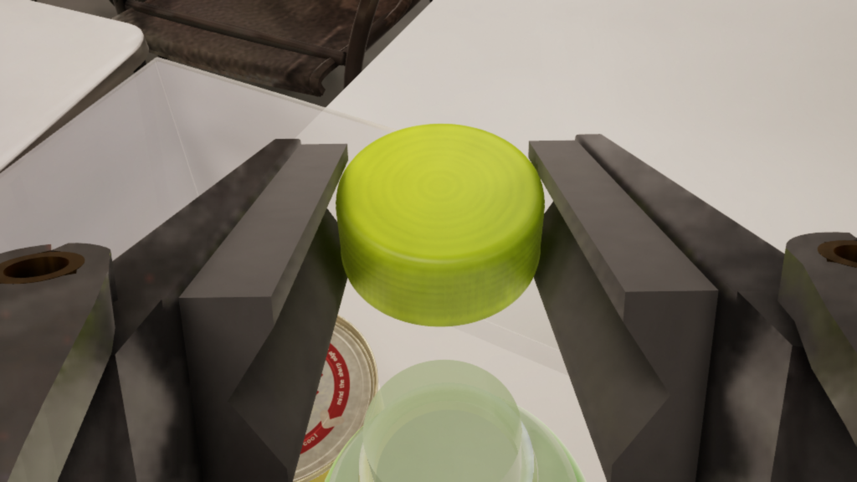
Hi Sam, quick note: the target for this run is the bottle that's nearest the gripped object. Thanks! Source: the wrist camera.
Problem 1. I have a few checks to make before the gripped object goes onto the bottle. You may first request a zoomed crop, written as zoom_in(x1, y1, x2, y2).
zoom_in(230, 52, 660, 482)
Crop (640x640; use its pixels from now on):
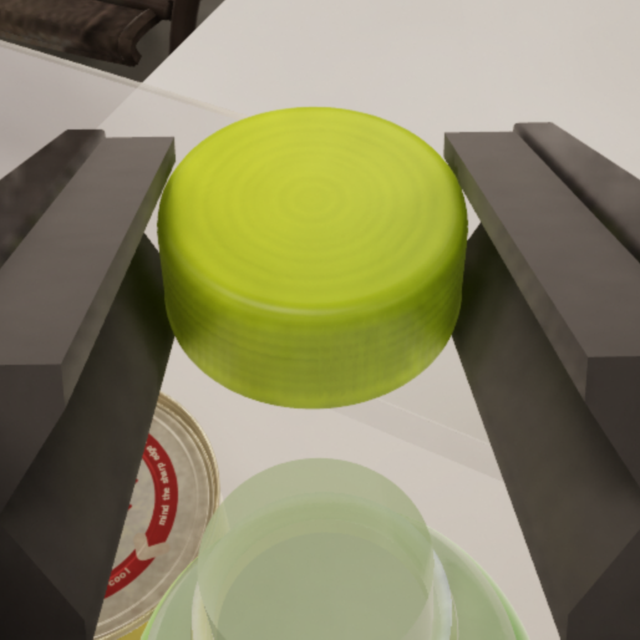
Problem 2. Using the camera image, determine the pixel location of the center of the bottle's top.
(315, 558)
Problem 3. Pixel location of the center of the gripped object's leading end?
(312, 288)
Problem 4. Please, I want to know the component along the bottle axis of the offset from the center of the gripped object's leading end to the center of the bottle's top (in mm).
23 mm
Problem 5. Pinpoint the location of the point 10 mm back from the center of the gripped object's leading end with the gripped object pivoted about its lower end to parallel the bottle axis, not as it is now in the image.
(306, 220)
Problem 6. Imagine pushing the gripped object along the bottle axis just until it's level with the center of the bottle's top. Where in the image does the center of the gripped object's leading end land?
(325, 416)
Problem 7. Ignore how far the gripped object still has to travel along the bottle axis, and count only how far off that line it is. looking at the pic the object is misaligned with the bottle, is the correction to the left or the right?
to the left
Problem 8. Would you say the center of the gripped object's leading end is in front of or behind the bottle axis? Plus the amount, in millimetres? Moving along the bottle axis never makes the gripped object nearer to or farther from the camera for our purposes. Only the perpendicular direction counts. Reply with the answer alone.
Behind, 18 mm
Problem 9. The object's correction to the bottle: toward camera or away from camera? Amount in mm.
Toward camera, 18 mm.
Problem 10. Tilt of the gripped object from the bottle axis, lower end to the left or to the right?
Left
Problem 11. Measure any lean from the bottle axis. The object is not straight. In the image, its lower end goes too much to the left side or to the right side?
left
